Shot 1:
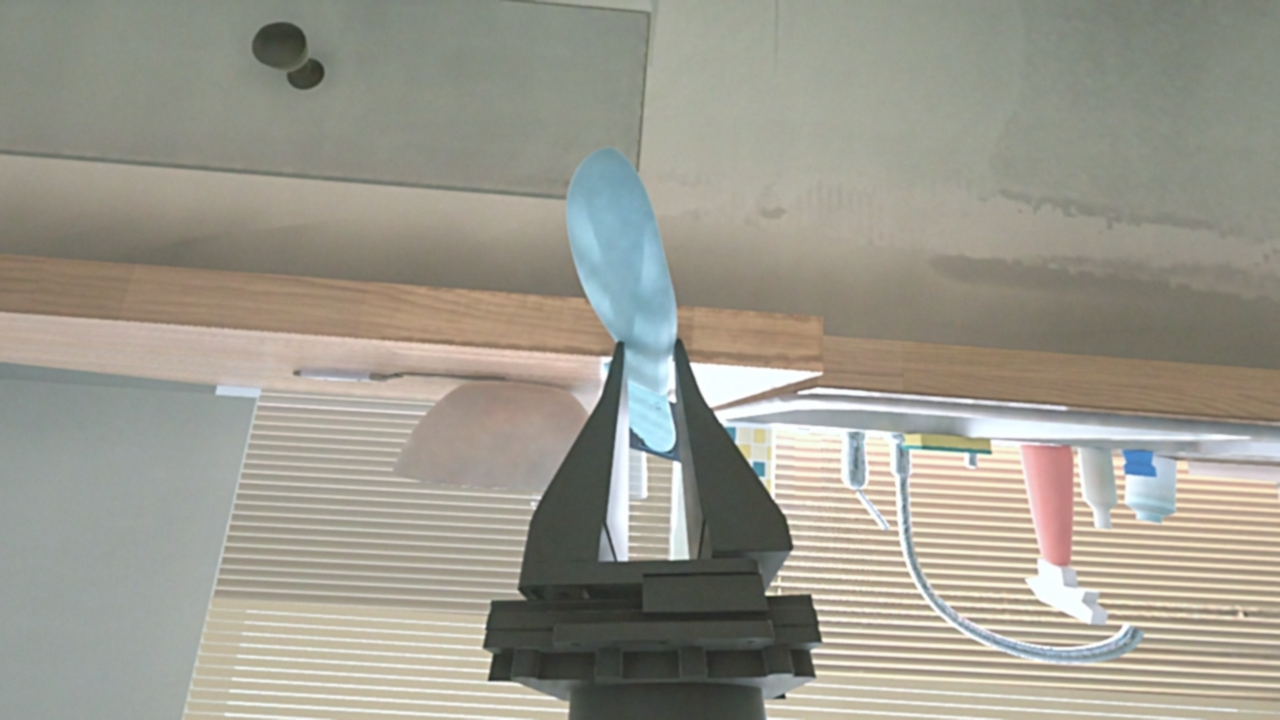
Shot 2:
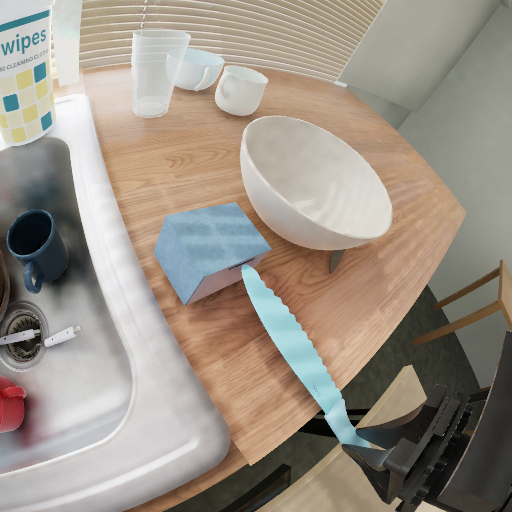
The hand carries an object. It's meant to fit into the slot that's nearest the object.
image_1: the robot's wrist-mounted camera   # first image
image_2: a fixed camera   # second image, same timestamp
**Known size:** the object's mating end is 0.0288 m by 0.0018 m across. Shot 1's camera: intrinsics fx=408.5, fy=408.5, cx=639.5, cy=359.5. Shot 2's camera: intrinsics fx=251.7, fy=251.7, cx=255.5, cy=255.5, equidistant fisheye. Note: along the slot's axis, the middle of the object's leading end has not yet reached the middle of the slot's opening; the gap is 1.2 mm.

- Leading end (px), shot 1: [656, 449]
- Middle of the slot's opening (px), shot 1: [656, 449]
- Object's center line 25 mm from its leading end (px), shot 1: [655, 442]
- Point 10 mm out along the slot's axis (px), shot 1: [656, 450]
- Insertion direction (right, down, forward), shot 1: [0.04, 0.18, 0.98]
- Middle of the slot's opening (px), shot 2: [242, 263]
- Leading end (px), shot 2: [243, 264]
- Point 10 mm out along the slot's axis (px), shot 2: [249, 273]
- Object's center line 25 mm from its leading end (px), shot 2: [259, 291]
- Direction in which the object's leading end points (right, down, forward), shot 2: [-0.51, -0.86, 0.01]
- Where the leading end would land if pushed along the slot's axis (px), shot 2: [242, 263]
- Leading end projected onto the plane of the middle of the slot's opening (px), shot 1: [656, 449]
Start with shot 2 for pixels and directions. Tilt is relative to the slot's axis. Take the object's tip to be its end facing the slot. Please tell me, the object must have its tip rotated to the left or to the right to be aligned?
To the left.
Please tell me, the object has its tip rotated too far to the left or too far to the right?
Too far to the right.
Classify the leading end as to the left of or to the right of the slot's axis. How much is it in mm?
0 mm
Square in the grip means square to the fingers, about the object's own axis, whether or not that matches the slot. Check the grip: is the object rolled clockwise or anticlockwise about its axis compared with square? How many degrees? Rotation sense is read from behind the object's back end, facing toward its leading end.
22.7° clockwise
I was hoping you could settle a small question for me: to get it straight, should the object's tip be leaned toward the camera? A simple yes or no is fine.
No
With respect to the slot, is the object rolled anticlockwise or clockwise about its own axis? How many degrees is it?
4.2° clockwise
